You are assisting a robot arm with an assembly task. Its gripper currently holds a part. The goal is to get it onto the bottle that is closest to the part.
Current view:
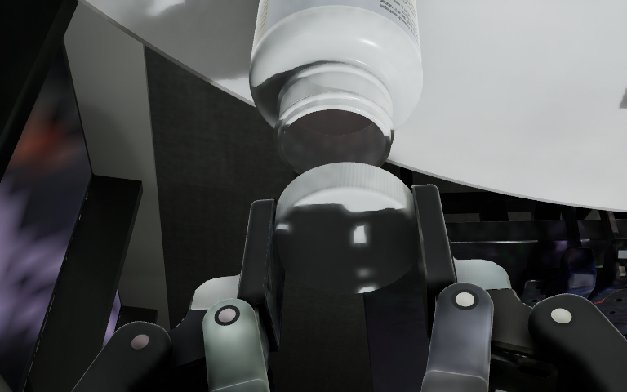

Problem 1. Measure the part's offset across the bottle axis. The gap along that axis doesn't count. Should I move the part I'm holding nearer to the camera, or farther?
I should move it nearer.
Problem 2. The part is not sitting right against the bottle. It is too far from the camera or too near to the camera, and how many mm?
Too far from the camera, by 3.1 mm.
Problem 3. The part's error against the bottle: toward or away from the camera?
Away
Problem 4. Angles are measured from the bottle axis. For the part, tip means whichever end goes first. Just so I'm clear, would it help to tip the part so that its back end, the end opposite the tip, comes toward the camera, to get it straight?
No
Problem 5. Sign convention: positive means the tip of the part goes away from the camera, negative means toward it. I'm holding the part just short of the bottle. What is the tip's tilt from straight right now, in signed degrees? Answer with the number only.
12
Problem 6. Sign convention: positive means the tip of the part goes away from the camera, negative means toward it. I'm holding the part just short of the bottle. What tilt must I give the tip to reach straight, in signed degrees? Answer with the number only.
-12
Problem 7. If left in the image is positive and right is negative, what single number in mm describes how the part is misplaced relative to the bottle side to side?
-4.1 mm
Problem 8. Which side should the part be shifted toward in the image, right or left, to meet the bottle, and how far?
Left, 4.1 mm
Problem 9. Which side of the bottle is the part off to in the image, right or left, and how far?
Right, 4.1 mm
